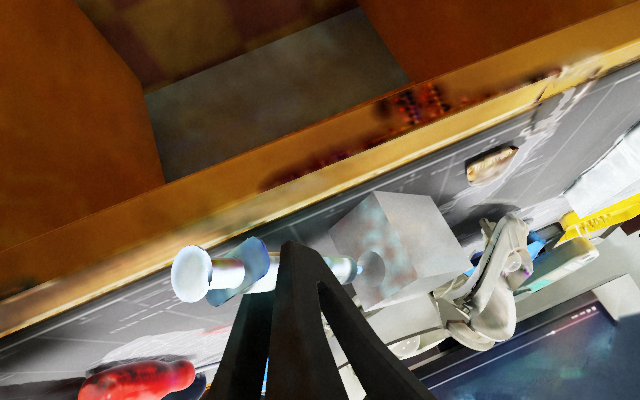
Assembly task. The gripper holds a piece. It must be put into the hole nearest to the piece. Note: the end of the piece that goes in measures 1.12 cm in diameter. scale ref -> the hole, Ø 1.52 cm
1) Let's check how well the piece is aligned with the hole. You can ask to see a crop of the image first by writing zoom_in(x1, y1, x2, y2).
zoom_in(290, 220, 400, 330)
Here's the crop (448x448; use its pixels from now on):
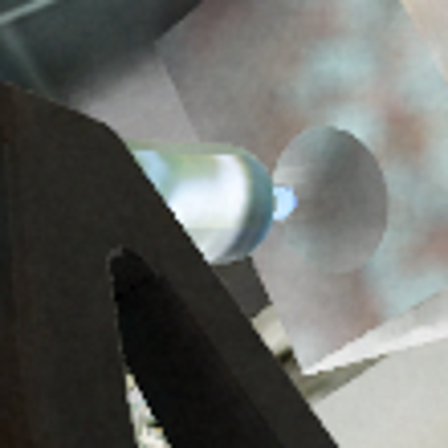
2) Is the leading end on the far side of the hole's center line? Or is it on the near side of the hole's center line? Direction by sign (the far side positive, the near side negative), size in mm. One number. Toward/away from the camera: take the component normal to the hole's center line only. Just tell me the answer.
2
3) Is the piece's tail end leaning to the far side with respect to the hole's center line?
No
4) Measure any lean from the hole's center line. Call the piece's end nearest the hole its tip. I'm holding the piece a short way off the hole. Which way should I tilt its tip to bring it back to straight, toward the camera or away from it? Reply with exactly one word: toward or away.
toward
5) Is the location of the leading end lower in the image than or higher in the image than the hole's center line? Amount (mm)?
Higher, 1 mm
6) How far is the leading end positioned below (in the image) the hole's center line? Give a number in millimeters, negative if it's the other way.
-1
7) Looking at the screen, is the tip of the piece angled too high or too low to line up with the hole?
Too low
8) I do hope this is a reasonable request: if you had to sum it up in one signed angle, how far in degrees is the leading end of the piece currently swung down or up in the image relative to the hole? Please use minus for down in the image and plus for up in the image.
-3°
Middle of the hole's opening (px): (328, 198)
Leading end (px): (281, 200)
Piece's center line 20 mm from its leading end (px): (184, 202)
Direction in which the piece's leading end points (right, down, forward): [0.54, 0.14, 0.83]
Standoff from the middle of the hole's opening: 6 mm
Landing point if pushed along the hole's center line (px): (315, 195)
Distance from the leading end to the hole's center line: 2 mm
